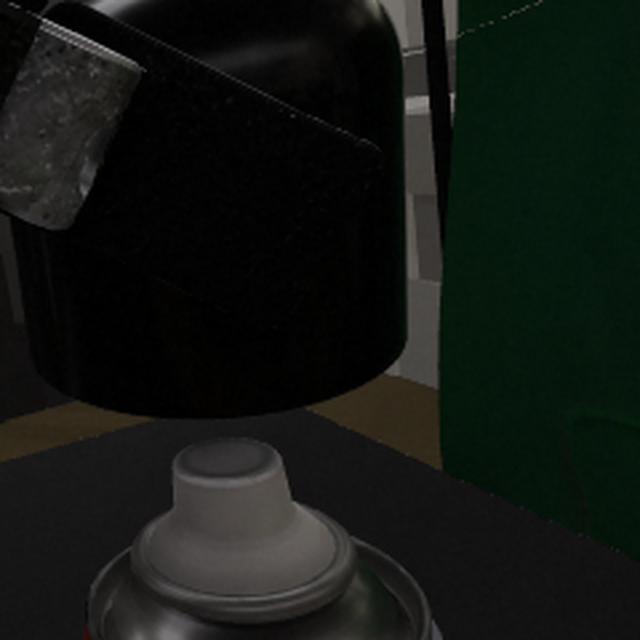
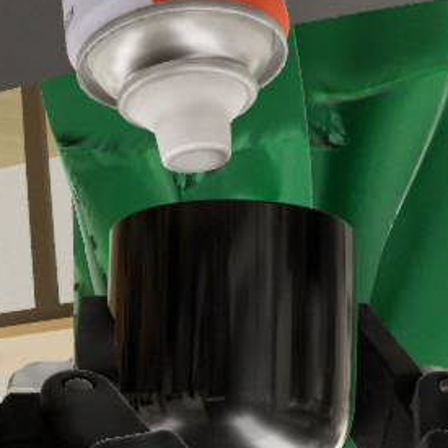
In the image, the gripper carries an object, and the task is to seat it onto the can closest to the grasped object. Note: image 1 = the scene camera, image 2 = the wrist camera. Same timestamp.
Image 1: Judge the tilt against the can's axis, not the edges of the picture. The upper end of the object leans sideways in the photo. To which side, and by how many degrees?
Right, 3°
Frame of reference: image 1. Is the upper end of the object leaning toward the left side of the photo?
No
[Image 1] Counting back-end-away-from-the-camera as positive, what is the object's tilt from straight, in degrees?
-8 degrees
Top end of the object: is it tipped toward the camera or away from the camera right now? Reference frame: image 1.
toward
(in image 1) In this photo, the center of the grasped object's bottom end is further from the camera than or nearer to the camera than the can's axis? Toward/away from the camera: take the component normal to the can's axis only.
Further
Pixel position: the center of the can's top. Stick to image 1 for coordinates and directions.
(224, 456)
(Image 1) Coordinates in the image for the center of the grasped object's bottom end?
(204, 330)
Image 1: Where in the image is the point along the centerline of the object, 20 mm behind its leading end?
(193, 203)
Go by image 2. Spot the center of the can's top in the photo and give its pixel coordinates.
(197, 161)
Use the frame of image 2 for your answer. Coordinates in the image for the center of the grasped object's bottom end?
(233, 238)
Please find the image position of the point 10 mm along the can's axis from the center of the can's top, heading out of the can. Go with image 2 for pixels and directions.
(203, 203)
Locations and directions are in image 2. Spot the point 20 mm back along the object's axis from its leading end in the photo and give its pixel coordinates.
(231, 330)
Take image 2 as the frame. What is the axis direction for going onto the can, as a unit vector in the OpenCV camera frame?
[-0.08, -0.97, 0.24]
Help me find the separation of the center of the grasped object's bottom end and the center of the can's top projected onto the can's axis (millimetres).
18
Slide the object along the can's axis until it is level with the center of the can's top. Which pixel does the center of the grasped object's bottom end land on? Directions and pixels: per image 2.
(222, 160)
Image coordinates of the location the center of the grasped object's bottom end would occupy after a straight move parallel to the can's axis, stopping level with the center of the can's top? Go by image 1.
(220, 441)
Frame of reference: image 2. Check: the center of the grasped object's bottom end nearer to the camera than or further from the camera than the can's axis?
Further
